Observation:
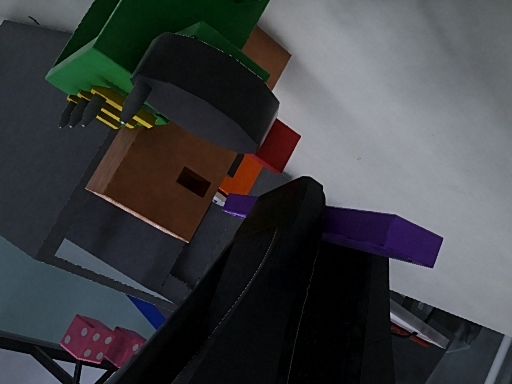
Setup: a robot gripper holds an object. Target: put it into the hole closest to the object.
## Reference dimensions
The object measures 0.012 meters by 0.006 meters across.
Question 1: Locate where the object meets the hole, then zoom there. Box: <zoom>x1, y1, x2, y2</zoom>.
<zoom>140, 130, 290, 280</zoom>
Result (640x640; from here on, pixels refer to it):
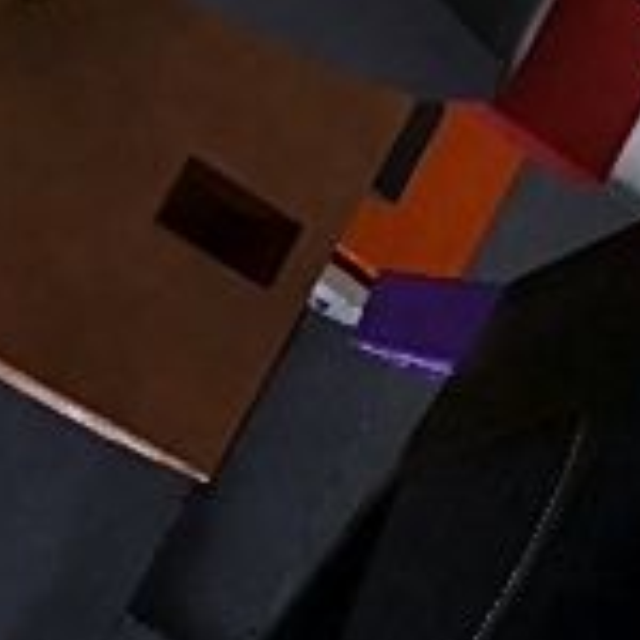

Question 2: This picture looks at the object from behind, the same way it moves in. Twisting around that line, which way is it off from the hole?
Counterclockwise.

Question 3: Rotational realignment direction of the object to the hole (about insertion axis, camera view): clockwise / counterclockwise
clockwise

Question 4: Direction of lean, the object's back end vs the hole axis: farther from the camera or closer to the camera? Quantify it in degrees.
Closer, 7°

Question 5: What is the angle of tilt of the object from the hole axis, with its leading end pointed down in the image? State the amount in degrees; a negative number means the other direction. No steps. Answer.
+1

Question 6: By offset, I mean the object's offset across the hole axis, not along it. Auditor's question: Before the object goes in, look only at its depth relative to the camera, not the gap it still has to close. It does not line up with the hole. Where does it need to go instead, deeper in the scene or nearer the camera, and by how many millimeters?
Nearer the camera, 4 mm

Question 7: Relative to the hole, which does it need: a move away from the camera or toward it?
toward

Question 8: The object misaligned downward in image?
Yes

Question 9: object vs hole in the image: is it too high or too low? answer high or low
low
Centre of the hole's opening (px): [230, 223]
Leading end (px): [432, 334]
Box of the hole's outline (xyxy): [152, 153, 305, 291]
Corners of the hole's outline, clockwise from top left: [190, 153], [305, 226], [268, 291], [152, 220]
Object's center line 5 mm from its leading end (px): [456, 339]
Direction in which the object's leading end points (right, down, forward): [-0.39, -0.04, 0.92]
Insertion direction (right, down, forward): [-0.49, -0.09, 0.87]
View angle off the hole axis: 23°
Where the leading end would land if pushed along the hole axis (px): [260, 291]
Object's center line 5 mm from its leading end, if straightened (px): [463, 342]
